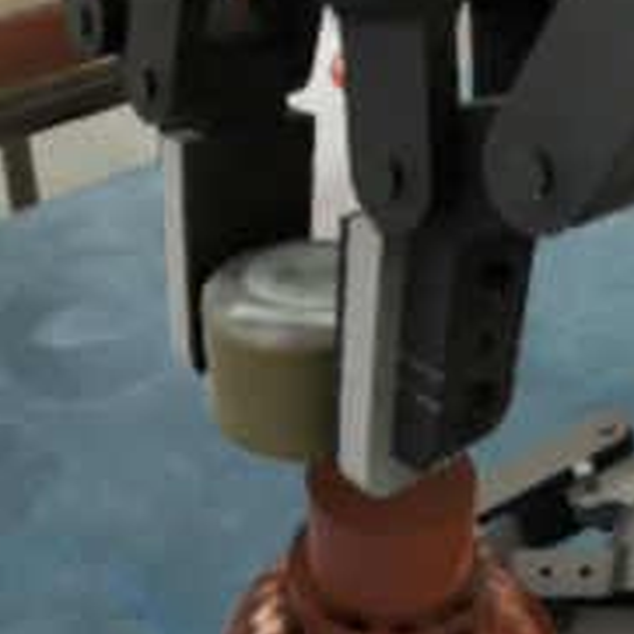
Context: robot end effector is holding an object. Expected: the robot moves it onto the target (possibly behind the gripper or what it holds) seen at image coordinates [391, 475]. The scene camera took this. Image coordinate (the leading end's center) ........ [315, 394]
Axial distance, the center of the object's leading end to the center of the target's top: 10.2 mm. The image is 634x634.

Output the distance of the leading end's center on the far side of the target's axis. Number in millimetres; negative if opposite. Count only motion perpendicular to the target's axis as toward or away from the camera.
+6.0
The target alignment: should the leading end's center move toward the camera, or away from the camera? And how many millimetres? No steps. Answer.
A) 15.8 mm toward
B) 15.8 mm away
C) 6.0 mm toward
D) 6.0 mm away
C
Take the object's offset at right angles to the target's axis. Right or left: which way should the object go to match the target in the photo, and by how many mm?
Right, 10.9 mm
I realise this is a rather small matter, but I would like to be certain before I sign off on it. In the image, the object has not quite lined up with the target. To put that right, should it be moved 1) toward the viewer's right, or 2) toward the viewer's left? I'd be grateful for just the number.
1
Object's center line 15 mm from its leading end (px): [311, 303]
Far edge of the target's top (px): [388, 420]
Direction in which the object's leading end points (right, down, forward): [-0.07, 0.76, 0.65]
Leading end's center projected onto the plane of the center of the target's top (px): [317, 449]
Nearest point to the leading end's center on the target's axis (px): [392, 420]
